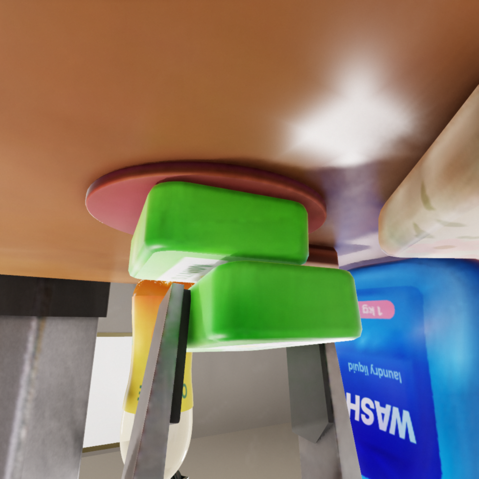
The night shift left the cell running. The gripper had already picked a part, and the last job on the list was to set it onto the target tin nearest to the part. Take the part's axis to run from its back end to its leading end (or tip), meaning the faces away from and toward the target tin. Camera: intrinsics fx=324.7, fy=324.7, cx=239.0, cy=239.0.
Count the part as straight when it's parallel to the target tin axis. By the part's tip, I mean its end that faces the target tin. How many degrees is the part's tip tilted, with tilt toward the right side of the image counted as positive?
-3°
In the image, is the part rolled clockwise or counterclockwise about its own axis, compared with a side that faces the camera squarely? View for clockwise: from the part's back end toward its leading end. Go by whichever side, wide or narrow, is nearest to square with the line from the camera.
clockwise
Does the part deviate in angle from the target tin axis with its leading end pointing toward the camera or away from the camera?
away
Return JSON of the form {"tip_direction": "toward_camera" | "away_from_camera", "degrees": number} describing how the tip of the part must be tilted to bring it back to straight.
{"tip_direction": "toward_camera", "degrees": 7}
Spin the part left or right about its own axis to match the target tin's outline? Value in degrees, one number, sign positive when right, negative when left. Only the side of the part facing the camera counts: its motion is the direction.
-1
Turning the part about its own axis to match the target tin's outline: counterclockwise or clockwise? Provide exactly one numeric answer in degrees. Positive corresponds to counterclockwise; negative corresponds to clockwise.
1
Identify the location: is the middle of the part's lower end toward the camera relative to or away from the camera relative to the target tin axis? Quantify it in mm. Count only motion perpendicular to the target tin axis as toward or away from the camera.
Unclear from this view: probably between 2.0 mm away and 14.0 mm away. I'd look again from closer, or from another side.
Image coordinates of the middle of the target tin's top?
(202, 273)
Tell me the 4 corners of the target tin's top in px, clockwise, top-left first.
(148, 246), (319, 263), (227, 285), (127, 279)
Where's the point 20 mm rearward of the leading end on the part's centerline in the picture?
(244, 342)
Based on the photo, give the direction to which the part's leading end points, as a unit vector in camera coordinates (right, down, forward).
[-0.03, -0.94, 0.35]
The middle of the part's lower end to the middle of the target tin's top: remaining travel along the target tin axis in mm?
6.5 mm
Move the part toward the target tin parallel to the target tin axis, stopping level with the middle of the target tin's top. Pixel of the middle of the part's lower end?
(243, 275)
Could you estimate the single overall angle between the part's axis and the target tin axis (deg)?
8 deg
